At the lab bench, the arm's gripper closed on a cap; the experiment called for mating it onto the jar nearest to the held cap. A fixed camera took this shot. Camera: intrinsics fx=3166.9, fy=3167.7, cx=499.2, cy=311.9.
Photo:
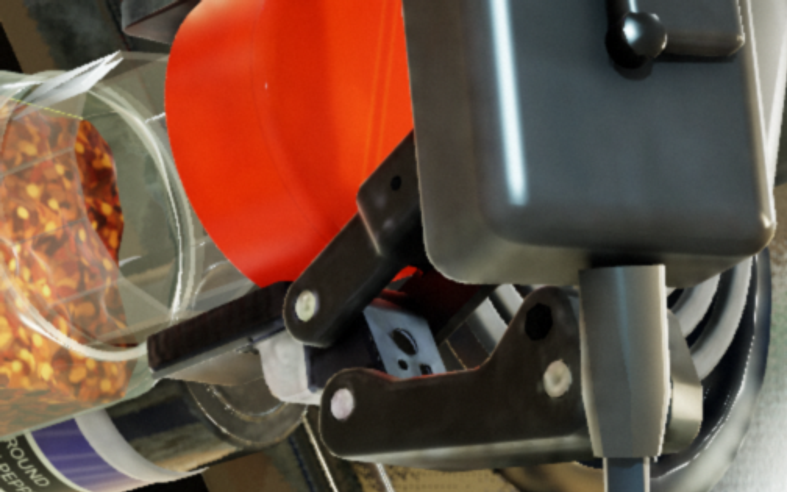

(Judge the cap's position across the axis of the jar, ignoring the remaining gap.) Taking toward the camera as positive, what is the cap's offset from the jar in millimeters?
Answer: 3.0 mm
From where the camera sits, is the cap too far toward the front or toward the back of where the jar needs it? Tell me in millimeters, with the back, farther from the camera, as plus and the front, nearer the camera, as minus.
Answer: -3.0 mm
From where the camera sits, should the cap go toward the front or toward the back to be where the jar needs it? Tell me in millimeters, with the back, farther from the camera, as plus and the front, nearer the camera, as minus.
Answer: +3.0 mm
